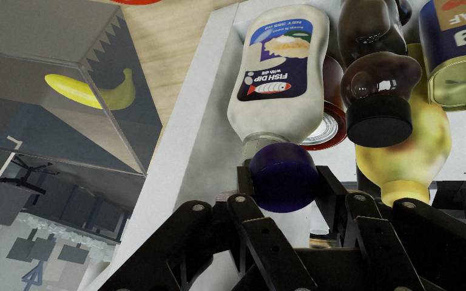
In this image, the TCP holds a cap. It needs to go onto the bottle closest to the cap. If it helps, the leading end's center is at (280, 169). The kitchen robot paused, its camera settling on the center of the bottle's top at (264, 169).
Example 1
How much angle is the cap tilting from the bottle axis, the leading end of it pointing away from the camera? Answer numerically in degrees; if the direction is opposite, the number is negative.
24
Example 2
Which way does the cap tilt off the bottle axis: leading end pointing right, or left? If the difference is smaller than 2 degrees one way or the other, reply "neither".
left
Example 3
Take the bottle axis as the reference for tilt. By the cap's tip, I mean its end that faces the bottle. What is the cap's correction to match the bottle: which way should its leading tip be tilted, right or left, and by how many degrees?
Right, 12 degrees
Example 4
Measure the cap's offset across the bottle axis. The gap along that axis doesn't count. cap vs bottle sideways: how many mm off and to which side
10.3 mm, right
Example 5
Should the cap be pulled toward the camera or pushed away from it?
pushed
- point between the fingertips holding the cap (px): (280, 179)
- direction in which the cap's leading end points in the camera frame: [-0.02, -0.58, 0.81]
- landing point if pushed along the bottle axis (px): (282, 153)
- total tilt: 27 degrees
